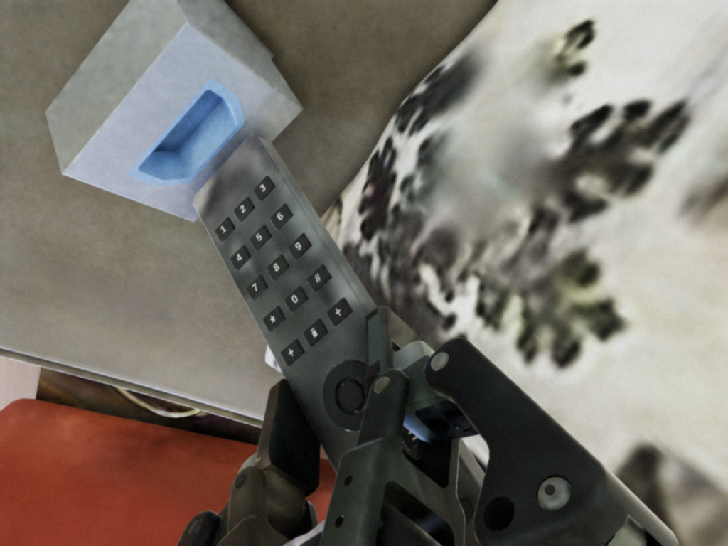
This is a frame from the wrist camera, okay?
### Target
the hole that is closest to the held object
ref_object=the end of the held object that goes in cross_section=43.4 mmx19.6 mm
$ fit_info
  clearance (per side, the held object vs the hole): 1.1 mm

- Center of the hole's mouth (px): (192, 141)
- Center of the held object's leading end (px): (236, 173)
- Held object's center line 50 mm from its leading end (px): (288, 259)
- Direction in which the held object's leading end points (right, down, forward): [-0.52, -0.77, 0.36]
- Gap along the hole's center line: 6.0 mm
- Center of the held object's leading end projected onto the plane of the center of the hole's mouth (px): (231, 164)
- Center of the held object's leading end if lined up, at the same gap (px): (197, 151)

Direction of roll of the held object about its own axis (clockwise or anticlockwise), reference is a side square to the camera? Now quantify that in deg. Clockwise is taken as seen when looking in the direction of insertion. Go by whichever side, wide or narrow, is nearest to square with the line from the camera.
Anticlockwise, 26.9°

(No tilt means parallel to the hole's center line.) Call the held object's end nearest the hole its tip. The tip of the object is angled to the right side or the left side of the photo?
It is angled to the left side.

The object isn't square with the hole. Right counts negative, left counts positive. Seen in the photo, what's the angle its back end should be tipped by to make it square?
3.7°

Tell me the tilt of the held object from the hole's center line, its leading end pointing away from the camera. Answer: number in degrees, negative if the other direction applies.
-5.8

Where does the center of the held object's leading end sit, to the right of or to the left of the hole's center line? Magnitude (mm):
Right, 10.5 mm

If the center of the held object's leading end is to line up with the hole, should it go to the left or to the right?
Left

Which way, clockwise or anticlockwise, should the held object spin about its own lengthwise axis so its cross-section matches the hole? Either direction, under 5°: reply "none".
none

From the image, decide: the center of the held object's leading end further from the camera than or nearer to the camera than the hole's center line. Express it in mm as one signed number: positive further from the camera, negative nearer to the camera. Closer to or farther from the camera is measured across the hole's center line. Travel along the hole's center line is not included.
20.1

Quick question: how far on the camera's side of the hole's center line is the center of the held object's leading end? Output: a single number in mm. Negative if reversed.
-20.1

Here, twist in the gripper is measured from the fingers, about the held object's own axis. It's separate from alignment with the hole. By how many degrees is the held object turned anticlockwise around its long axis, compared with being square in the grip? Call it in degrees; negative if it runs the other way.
1.3
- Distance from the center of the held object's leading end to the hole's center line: 22.6 mm
